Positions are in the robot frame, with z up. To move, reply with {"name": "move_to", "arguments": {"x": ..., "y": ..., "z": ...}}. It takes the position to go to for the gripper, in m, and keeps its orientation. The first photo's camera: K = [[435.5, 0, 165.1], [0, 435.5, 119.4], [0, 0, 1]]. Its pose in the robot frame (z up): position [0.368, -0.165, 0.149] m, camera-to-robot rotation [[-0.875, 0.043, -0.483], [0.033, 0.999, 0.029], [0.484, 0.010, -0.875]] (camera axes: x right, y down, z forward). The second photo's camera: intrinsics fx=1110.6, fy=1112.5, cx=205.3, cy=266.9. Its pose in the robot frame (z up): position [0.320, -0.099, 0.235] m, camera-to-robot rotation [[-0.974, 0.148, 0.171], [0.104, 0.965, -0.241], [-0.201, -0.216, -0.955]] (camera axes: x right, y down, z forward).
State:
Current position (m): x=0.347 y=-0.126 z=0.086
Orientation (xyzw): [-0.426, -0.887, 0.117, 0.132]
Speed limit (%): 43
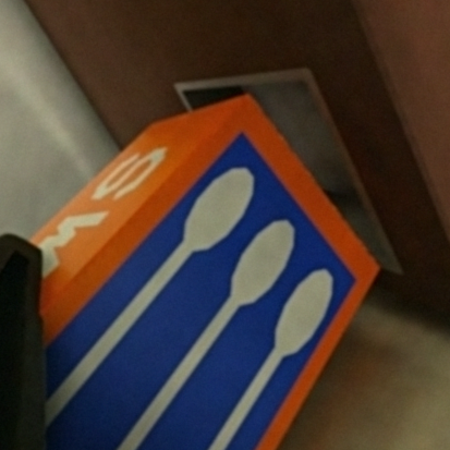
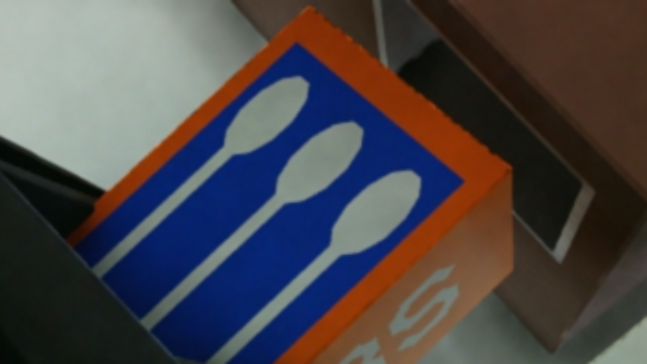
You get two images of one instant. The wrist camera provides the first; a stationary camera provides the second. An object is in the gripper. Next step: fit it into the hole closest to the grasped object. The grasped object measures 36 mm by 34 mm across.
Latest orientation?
[-0.426, -0.887, 0.117, 0.132]
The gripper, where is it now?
x=0.347 y=-0.126 z=0.086
